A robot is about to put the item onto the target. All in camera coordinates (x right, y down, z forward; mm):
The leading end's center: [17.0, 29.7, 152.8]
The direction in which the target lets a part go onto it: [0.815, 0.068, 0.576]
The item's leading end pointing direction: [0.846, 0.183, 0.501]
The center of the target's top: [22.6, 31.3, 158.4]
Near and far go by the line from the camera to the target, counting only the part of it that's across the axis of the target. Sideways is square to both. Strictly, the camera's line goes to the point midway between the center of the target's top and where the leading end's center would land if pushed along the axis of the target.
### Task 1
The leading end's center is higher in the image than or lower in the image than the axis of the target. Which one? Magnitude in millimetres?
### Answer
1 mm higher
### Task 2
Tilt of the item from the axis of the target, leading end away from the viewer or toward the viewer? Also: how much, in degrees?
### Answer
3° toward
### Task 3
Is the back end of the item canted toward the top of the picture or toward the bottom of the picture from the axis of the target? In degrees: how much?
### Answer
7° up
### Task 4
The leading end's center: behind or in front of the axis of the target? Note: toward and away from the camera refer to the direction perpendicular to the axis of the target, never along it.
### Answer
In front
